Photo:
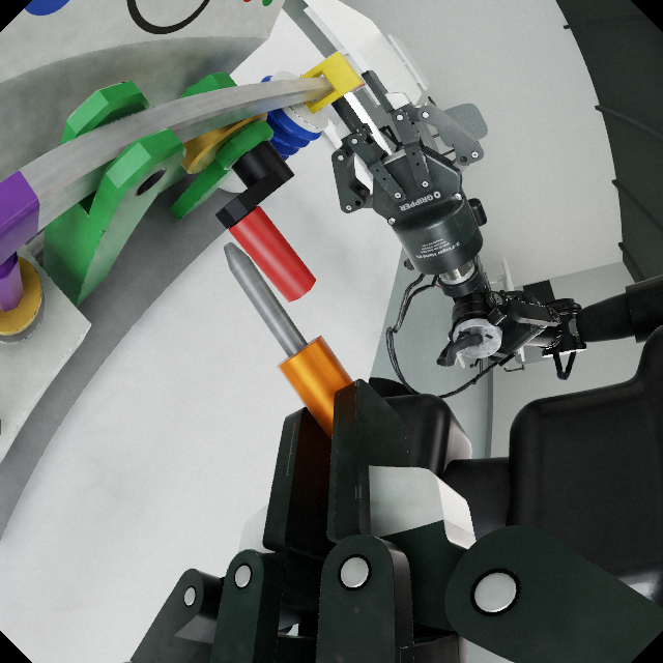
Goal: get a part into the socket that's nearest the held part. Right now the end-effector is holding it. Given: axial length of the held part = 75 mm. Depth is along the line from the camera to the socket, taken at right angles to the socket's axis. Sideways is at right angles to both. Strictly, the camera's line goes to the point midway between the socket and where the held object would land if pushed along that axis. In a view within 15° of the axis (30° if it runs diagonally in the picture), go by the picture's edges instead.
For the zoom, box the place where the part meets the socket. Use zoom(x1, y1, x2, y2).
zoom(70, 80, 330, 340)
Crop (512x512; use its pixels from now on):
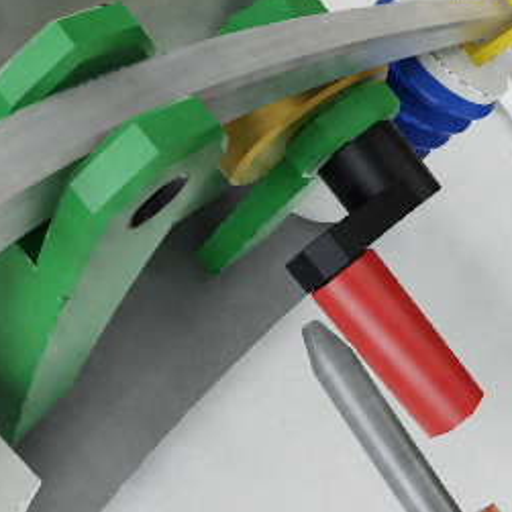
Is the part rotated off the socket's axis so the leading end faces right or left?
Right
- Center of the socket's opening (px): [158, 201]
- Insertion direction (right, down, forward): [-0.54, -0.68, -0.49]
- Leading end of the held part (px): [310, 326]
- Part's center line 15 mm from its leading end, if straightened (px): [378, 408]
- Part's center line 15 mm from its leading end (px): [370, 417]
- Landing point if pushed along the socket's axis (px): [188, 176]
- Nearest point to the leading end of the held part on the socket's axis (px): [281, 351]
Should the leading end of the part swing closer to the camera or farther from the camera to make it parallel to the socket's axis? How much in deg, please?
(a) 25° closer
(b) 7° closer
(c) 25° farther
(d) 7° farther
a
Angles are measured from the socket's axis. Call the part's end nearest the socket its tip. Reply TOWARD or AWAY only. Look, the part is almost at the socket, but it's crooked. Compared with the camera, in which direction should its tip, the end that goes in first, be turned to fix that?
TOWARD
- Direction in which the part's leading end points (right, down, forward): [-0.56, -0.82, -0.07]
